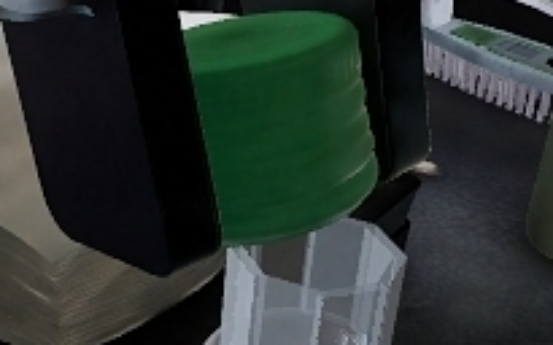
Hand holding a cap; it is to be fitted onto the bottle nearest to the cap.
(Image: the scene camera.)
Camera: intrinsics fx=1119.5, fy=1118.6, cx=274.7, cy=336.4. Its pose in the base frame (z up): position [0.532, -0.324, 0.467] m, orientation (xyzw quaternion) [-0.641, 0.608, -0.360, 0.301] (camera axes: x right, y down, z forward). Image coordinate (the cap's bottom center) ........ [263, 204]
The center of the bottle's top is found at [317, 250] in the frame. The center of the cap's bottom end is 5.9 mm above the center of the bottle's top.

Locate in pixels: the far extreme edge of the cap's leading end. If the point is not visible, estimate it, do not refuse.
[273, 164]

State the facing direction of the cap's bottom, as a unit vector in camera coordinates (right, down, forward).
[0.16, 0.87, 0.46]

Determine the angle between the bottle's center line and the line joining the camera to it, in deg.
61°

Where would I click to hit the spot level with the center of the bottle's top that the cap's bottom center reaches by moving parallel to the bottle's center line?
[258, 251]

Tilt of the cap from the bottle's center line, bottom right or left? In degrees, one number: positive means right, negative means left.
15

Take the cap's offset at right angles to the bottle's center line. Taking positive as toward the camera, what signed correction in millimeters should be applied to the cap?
-1.8 mm

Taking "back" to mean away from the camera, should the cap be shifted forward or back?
back

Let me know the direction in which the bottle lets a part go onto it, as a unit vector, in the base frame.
[0.00, 0.00, -1.00]

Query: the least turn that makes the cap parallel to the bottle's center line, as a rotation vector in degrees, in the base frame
[15, -6, 0]

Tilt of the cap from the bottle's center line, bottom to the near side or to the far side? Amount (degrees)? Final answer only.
Near side, 6°

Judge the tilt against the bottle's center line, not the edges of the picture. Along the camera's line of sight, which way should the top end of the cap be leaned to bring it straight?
Toward the camera

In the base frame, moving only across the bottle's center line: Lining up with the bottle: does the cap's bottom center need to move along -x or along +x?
+x
